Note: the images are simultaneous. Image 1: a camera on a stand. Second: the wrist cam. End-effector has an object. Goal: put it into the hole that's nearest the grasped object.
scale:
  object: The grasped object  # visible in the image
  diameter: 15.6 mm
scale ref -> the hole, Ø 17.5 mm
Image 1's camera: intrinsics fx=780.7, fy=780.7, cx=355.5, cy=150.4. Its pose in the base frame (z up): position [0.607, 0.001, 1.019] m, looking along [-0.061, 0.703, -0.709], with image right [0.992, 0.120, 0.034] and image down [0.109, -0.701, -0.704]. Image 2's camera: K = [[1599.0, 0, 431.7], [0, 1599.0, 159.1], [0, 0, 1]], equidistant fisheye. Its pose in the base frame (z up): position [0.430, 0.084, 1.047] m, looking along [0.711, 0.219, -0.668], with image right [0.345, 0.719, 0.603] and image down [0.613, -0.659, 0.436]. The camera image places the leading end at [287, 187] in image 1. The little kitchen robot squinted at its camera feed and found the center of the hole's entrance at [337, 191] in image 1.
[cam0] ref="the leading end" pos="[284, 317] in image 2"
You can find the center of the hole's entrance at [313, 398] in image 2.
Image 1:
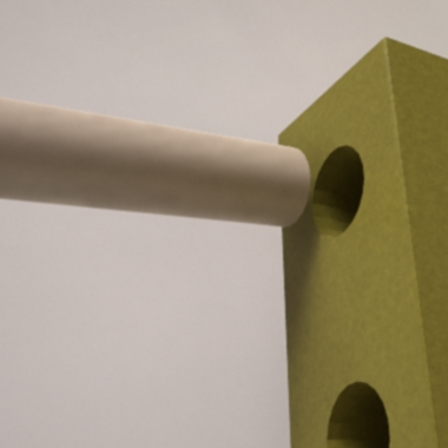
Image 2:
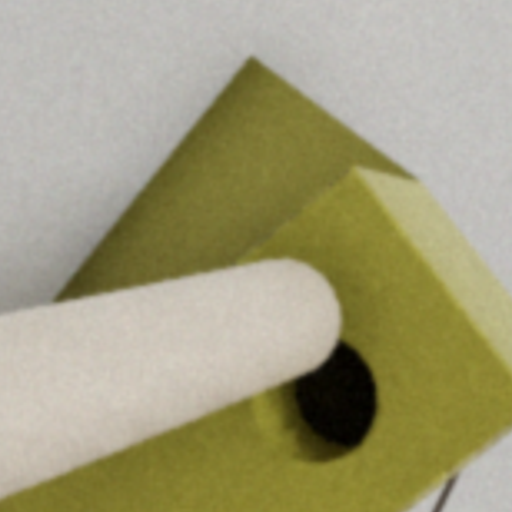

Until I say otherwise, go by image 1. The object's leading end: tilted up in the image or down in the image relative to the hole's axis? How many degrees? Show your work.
Leading end at [287, 187]
50 mm back along its center line: [21, 151]
If it were straight, that would be at [20, 129]
The difference has a component of 21.1 px down in the image
At about 6.24 px/mm, that's 21.1 / 6.24 = 3.4 mm
Its back end leans asin(3.4 / 50) = 4° that way, so its leading end points up in the image
Answer: 4 degrees up

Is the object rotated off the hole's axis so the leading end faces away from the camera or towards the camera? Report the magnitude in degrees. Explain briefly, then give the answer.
Leading end at [287, 187]
50 mm back along its center line: [21, 151]
If it were straight, that would be at [20, 129]
The difference has a component of 3.9 px towards the camera
At about 1.06 px/mm, that's 3.9 / 1.06 = 3.7 mm
Its back end leans asin(3.7 / 50) = 4° that way, so its leading end points away from the camera
Answer: 4 degrees away

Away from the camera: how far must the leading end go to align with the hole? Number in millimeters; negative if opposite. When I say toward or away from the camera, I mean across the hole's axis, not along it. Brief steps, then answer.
Image 1: leading end at [287, 187], hole at [337, 191]
Image 2: leading end at [284, 317], hole at [313, 398]
Let g be the gap along the axis, d the offset away from image 1's camera, and s the offset downward in image 1
s ≈ 1.2 mm
In image 1 it looks 9.6 mm out along the axis: 0.86 g + 0.52 d = 9.6
In image 2 it looks -11.3 mm across the axis (down is positive): -0.99 d - 0.14 s = -11.3
Solving: g = 4.4 mm, d = 11.2 mm
Answer: -11.2

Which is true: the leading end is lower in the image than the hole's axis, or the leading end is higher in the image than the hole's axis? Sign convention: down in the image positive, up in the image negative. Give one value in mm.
1.2
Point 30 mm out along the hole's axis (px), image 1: [187, 157]
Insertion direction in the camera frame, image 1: [0.82, 0.21, 0.53]
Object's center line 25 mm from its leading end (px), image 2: [209, 340]
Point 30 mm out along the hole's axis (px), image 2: [241, 417]
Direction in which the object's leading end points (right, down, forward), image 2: [0.26, -0.02, 0.96]
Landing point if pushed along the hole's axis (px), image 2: [294, 316]
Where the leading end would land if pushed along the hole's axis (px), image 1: [307, 191]

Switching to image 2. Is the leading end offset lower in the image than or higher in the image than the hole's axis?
Higher

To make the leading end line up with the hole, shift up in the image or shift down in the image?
Down
